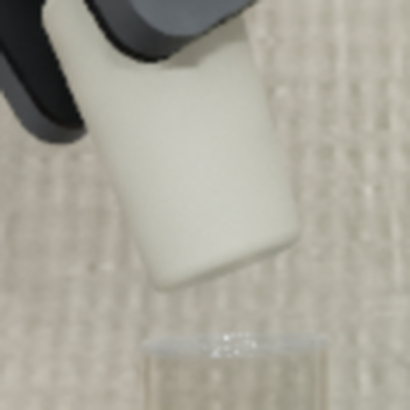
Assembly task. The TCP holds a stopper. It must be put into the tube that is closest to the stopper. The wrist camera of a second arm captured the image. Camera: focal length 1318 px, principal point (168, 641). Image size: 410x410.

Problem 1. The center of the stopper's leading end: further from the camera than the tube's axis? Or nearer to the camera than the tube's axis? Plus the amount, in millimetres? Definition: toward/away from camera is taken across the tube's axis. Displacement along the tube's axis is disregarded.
Unclear from this view: somewhere between 4.0 mm nearer and 20.0 mm further. A closer look or another angle would help.
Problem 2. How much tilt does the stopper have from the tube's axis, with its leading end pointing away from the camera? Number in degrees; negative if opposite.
-5
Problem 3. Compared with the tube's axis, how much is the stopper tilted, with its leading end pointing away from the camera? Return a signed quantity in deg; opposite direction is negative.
-5
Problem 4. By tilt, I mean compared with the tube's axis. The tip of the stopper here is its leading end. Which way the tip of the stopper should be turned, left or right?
It should be turned to the left.
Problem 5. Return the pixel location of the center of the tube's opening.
(234, 338)
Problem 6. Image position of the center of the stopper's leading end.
(230, 269)
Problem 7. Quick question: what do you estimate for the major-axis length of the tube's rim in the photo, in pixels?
167 px
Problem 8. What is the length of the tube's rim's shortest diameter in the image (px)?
11 px
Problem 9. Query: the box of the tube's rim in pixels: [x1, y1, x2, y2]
[150, 332, 317, 345]
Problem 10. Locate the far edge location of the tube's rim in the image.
(234, 333)
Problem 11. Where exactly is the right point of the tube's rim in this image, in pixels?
(318, 335)
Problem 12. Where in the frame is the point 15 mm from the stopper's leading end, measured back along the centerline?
(180, 125)
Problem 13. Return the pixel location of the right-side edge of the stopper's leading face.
(305, 240)
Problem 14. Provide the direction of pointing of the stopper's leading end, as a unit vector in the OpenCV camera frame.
[0.34, 0.92, 0.18]
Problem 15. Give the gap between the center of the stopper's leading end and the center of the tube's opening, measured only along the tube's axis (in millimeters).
7.0 mm
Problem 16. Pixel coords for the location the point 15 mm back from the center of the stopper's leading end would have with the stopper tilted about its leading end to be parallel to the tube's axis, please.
(226, 113)
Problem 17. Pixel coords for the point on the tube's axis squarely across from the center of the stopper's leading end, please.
(232, 269)
